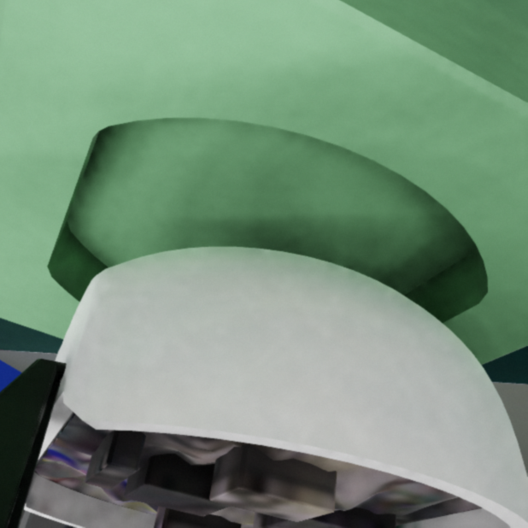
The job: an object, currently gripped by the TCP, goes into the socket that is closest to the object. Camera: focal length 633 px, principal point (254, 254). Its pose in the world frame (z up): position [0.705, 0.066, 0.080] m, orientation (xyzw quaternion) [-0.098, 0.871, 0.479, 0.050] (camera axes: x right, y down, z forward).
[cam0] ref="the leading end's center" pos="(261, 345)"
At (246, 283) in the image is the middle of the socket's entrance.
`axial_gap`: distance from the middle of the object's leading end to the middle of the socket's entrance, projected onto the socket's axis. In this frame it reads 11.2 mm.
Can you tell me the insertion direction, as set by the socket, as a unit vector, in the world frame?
[0.00, 0.00, -1.00]
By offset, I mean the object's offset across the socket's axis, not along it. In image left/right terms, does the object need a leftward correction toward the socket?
Yes
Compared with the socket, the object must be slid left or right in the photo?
Left
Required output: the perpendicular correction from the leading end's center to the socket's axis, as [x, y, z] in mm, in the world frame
[4.7, -0.1, 0.0]
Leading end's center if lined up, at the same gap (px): (234, 339)
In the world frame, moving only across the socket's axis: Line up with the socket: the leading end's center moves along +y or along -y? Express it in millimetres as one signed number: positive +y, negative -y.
-0.1
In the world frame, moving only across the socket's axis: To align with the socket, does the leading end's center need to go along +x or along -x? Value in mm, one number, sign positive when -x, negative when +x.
-4.7
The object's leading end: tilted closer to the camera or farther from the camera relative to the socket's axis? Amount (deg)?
1° farther
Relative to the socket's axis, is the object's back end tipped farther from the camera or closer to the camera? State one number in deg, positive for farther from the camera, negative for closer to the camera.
-1
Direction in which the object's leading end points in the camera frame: [0.14, -0.82, 0.55]
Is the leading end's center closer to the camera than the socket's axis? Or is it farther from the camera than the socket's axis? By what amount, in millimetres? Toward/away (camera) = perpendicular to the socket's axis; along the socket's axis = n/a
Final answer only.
0.2 mm farther
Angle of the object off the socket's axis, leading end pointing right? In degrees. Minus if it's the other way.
-3
